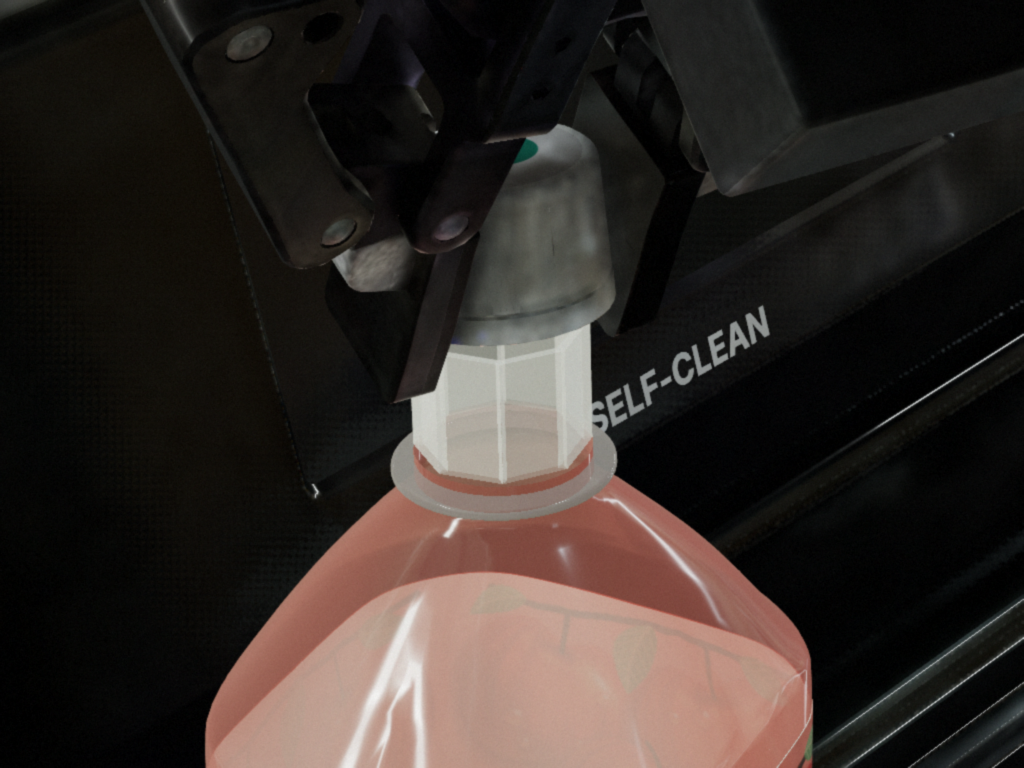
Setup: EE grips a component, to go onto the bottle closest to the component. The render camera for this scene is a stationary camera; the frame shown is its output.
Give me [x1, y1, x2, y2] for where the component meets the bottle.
[290, 100, 660, 470]
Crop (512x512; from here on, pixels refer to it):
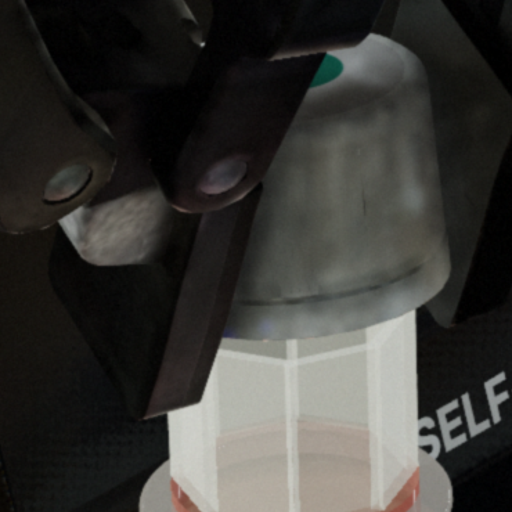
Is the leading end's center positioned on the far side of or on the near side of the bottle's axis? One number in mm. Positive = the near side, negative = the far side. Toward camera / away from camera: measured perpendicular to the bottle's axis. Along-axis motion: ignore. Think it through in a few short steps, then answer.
Leading end at [299, 283], bottle at [290, 306]
Gap along the axis ≈ 3.6 mm
Pushed straight on, it lands at [300, 314]
Its miss has a component of 7.8 px to the near side
Scale that way ≈ 4.31 px/mm
Offset = 7.8 / 4.31 = 1.8 mm
Answer: +1.8
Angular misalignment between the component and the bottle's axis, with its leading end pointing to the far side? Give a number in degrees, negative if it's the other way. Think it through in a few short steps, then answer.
Leading end at [299, 283]
10 mm back along its center line: [290, 194]
If it were straight, that would be at [295, 196]
The difference has a component of 2.4 px to the far side
At about 4.18 px/mm, that's 2.4 / 4.18 = 0.6 mm
Its top leans asin(0.6 / 10) = 3° that way, so its leading end points to the near side
Answer: -3
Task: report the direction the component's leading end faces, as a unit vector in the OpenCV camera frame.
[0.09, 0.91, 0.41]
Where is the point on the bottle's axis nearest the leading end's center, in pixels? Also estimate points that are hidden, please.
[288, 276]
